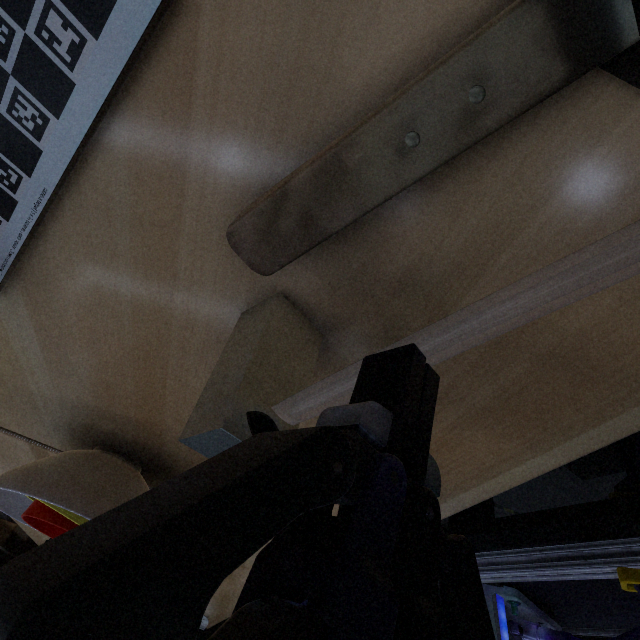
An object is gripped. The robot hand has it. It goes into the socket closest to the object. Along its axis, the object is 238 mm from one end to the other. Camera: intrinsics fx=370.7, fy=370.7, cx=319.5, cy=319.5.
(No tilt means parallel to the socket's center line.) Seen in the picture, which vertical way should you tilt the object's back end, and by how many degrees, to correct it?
Down, 8°
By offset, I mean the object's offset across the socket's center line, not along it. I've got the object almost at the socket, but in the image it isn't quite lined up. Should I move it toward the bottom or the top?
bottom
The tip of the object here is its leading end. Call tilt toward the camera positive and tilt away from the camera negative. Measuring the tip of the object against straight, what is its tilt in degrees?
+6°
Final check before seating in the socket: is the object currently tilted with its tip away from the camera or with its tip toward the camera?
It is tilted with its tip 6° toward the camera.
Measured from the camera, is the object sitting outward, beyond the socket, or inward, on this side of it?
Outward
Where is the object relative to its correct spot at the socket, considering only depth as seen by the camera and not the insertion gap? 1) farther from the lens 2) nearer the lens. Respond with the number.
1
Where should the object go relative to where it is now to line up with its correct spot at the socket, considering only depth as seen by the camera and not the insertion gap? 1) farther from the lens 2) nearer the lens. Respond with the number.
2
